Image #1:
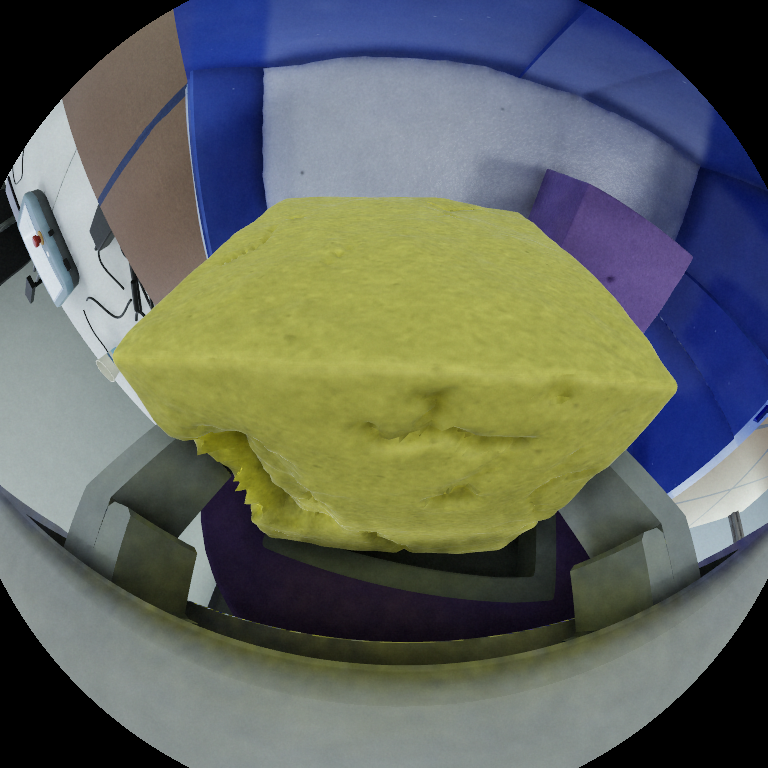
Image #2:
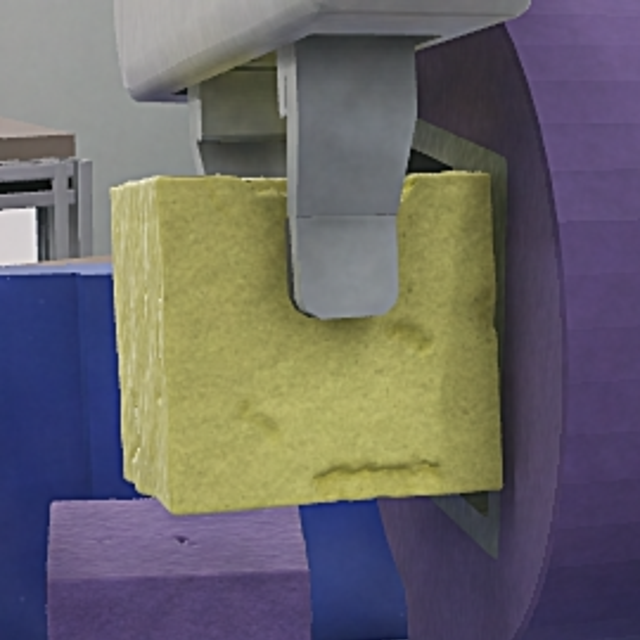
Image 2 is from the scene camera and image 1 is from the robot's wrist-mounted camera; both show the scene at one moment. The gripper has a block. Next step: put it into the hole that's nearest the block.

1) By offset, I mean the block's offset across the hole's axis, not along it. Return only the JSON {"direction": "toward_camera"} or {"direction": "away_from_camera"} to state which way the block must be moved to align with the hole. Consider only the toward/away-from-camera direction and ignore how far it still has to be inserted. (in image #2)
{"direction": "away_from_camera"}

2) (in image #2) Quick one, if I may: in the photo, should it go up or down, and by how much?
Up, 0.9 mm

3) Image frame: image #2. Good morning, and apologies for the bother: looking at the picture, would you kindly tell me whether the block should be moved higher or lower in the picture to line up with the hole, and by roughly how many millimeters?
Higher, by 0.9 mm
